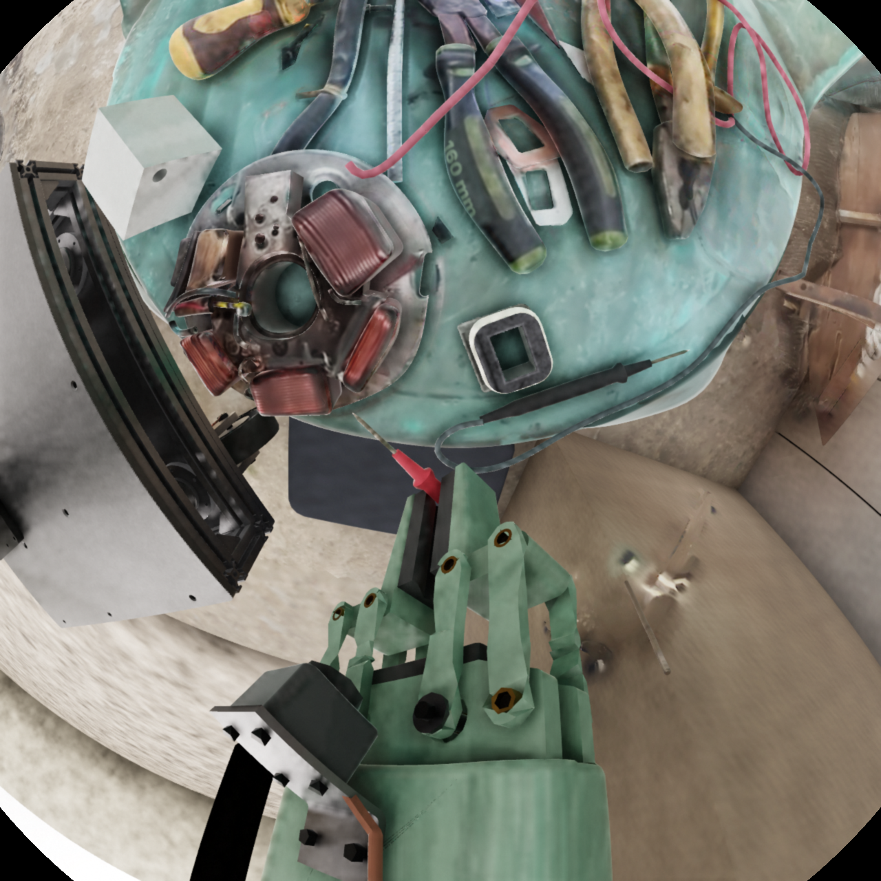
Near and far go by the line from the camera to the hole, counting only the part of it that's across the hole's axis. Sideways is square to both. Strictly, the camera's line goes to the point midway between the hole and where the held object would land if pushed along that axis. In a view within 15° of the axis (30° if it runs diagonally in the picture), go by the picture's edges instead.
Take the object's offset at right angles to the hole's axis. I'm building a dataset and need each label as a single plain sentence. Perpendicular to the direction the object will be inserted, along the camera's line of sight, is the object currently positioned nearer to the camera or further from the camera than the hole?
It is positioned further from the camera.
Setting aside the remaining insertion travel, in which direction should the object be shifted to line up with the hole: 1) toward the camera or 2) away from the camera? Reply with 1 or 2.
1
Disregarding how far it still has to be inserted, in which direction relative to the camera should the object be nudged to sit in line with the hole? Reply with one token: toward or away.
toward
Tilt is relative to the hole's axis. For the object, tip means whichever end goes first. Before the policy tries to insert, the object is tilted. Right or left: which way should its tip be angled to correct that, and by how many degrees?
Right, 5 degrees
